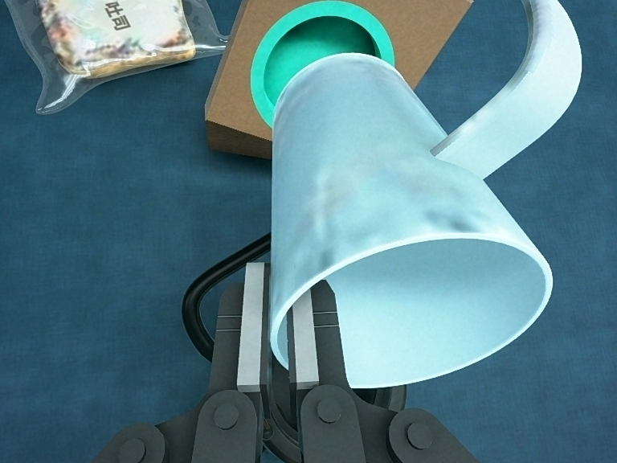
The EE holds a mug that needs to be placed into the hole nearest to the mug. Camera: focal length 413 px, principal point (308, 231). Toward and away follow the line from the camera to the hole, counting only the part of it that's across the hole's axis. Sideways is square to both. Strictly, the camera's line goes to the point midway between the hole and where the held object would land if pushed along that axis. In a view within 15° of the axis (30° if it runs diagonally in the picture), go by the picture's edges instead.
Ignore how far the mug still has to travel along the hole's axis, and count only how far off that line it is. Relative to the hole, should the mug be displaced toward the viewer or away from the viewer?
Away from the viewer
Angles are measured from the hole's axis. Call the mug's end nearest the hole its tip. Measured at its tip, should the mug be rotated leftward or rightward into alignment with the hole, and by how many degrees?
Leftward, 4°
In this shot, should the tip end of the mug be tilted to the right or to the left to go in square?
It should be tilted to the left.
